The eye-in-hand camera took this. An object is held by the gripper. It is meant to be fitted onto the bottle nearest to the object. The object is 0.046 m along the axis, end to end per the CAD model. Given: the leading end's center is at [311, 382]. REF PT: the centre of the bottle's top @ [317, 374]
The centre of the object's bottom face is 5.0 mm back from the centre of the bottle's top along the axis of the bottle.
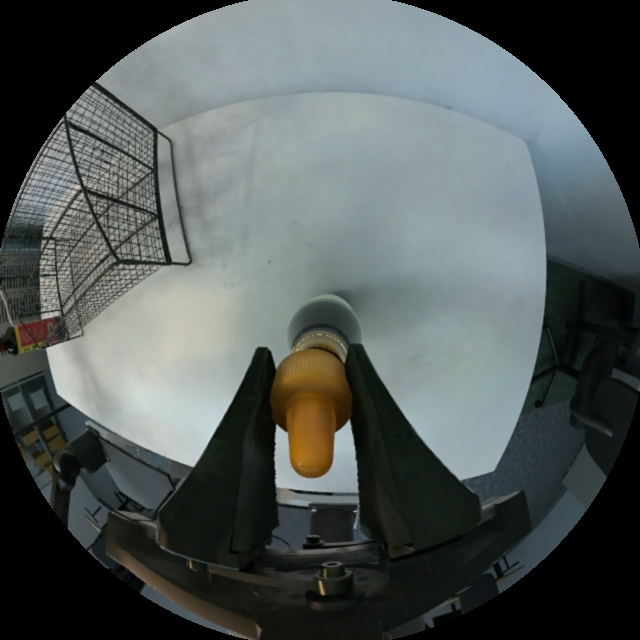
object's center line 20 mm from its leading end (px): [311, 411]
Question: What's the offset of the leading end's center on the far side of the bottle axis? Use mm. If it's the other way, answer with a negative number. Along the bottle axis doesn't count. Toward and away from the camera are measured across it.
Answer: 2
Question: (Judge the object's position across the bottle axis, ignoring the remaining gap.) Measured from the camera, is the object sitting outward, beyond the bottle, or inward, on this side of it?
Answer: Outward
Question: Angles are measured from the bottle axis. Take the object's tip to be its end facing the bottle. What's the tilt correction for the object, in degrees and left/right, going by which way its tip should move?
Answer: 7.0° right
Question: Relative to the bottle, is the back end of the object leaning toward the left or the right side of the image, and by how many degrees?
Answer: Toward the right side, 7.0 degrees
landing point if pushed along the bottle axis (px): [312, 377]
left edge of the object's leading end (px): [274, 375]
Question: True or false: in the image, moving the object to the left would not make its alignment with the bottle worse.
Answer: False
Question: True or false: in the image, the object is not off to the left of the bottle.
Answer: False
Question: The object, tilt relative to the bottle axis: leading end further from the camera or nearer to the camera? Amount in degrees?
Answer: nearer, 5.4 degrees
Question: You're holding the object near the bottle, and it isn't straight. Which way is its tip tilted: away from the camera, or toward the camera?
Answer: toward
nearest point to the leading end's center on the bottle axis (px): [316, 379]
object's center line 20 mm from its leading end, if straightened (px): [305, 406]
